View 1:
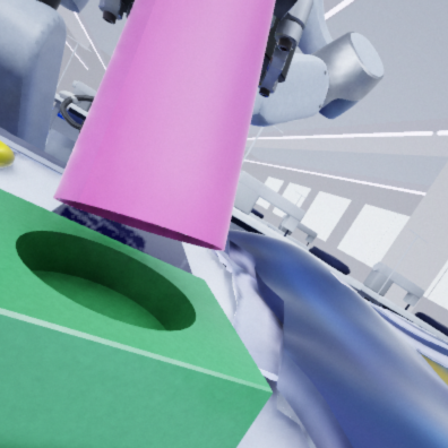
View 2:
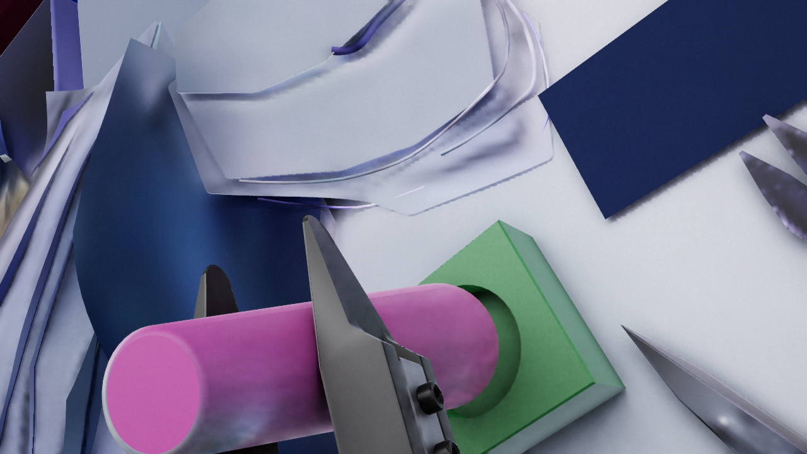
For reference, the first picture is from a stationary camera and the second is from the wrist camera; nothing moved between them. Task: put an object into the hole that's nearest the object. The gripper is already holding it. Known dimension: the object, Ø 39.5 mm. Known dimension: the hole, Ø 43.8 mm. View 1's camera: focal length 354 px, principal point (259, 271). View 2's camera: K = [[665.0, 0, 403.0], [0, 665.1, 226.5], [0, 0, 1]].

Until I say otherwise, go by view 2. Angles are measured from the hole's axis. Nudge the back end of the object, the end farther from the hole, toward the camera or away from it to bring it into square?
Away from it

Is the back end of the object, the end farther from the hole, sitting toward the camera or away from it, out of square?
Toward the camera

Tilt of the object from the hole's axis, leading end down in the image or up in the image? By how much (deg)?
6° up

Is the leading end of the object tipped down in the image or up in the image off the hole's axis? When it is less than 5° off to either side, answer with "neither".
Up

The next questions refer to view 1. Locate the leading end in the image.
(144, 227)

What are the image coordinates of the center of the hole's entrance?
(116, 277)

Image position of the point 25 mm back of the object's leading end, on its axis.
(174, 128)

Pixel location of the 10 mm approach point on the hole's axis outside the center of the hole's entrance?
(136, 242)

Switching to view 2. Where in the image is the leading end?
(437, 345)

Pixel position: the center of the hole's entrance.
(461, 349)

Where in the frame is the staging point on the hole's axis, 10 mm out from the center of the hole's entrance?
(445, 346)

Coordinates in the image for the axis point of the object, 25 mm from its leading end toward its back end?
(409, 350)

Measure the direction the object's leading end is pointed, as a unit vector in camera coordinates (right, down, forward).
[0.36, 0.11, 0.93]

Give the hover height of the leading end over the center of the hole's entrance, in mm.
14.3

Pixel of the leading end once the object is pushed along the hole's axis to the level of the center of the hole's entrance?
(461, 350)

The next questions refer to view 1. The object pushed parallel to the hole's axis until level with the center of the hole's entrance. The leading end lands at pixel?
(117, 277)
